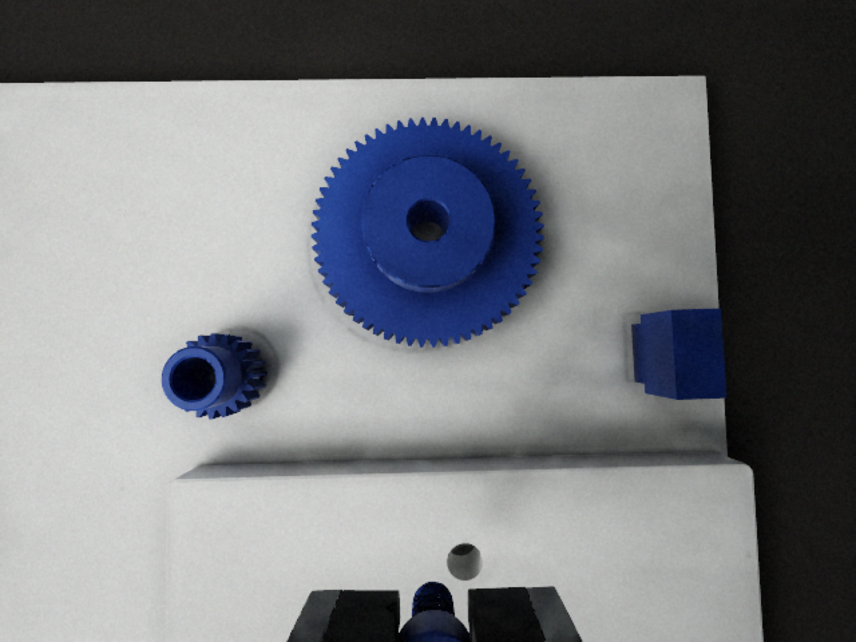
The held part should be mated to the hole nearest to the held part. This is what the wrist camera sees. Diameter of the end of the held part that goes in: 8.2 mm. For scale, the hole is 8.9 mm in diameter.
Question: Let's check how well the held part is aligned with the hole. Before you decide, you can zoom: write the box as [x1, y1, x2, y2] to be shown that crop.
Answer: [360, 472, 530, 642]
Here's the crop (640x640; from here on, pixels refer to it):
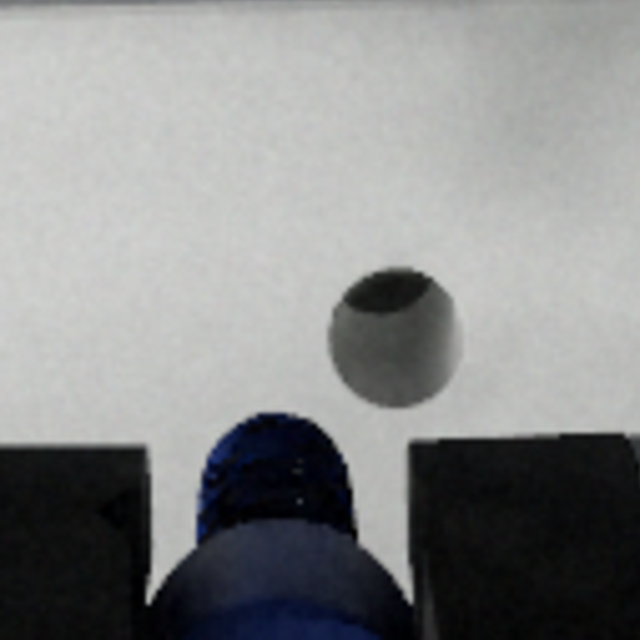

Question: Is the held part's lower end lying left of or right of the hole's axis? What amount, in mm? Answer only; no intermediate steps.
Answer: 9 mm left

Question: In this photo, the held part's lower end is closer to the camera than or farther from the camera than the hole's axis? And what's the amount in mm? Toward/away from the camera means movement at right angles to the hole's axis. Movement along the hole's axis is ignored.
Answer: 3 mm closer

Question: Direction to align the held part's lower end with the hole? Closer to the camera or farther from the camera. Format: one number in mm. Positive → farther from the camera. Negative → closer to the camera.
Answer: 3

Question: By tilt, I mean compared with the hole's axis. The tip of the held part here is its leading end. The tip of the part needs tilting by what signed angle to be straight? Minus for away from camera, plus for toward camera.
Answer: +7°

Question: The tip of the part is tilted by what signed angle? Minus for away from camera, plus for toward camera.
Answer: -7°

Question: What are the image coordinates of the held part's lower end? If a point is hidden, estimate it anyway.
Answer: (275, 490)

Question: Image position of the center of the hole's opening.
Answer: (397, 338)

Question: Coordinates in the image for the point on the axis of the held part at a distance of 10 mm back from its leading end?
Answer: (277, 571)

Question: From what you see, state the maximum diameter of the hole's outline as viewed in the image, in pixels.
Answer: 138

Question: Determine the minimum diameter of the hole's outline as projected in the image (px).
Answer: 133

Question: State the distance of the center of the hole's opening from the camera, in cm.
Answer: 13.5 cm

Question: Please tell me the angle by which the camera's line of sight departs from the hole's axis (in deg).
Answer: 24

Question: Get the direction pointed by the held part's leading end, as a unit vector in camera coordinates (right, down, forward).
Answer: [0.00, 0.19, 0.98]

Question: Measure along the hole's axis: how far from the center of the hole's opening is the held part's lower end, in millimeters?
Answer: 23 mm

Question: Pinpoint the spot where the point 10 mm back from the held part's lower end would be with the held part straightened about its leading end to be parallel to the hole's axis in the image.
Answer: (281, 599)

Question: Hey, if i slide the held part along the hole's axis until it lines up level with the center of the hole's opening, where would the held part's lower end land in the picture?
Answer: (265, 309)

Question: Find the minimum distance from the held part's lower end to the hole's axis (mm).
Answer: 9

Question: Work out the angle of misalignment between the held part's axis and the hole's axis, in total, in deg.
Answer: 7
